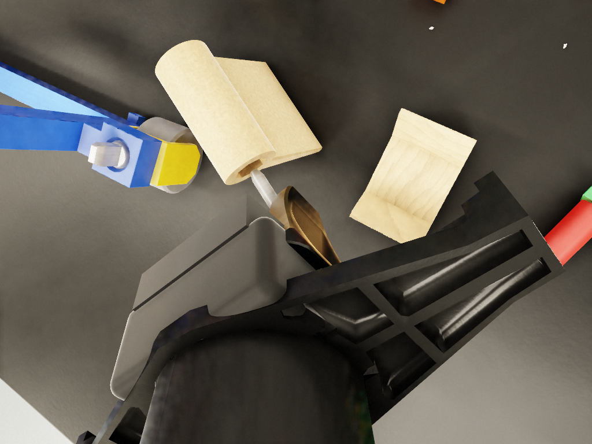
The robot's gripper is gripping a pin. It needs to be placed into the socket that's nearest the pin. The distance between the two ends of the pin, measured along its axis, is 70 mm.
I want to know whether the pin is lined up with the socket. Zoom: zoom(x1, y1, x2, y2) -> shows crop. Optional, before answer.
zoom(210, 130, 310, 230)
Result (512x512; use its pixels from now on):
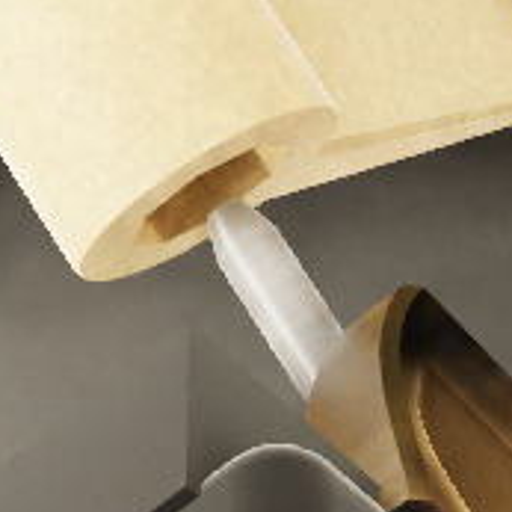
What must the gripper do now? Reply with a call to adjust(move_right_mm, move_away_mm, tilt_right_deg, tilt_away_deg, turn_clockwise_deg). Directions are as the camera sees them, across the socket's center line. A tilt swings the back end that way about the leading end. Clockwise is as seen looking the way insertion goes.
adjust(-0.4, 2.9, 0, 1, 0)
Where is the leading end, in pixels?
[223, 208]
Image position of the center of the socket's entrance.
[210, 195]
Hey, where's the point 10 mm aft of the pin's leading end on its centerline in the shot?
[283, 302]
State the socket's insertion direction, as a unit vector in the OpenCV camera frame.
[-0.54, -0.84, 0.09]
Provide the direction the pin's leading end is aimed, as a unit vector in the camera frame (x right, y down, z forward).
[-0.54, -0.84, 0.11]
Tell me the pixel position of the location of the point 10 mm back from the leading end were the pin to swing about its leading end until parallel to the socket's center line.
[284, 302]
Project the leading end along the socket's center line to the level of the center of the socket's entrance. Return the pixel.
[209, 186]
